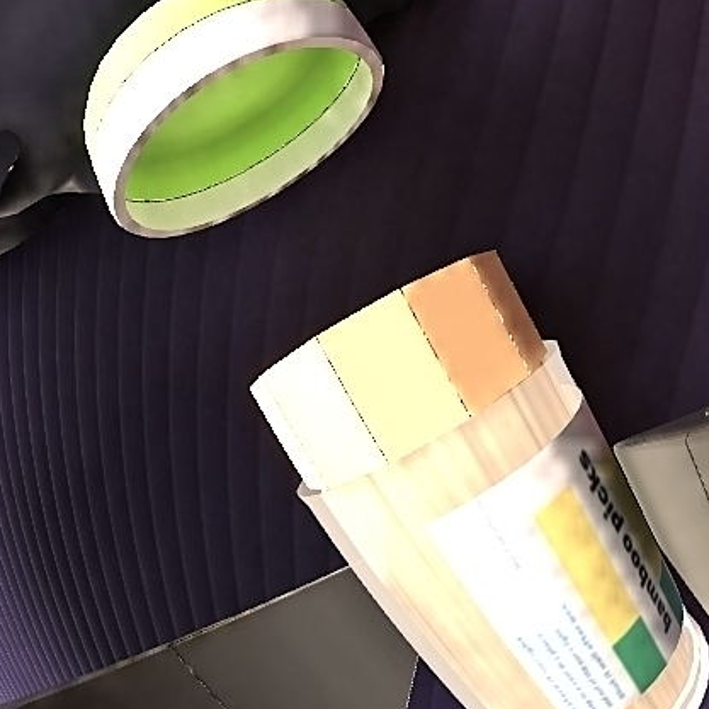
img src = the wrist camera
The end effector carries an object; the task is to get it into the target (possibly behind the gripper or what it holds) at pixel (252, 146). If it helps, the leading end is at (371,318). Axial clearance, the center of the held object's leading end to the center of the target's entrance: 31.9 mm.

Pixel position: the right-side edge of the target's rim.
(373,81)

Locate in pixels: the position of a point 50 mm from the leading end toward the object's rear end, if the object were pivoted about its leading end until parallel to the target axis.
(549,581)

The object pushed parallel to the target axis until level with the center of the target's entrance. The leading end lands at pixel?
(269,142)

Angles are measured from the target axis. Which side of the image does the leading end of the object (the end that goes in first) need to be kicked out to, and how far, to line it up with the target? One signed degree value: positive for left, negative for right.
3.5°

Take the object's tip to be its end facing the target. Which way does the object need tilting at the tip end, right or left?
Left

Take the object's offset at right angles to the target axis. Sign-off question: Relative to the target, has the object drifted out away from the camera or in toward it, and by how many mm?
Out away from the camera, 2 mm
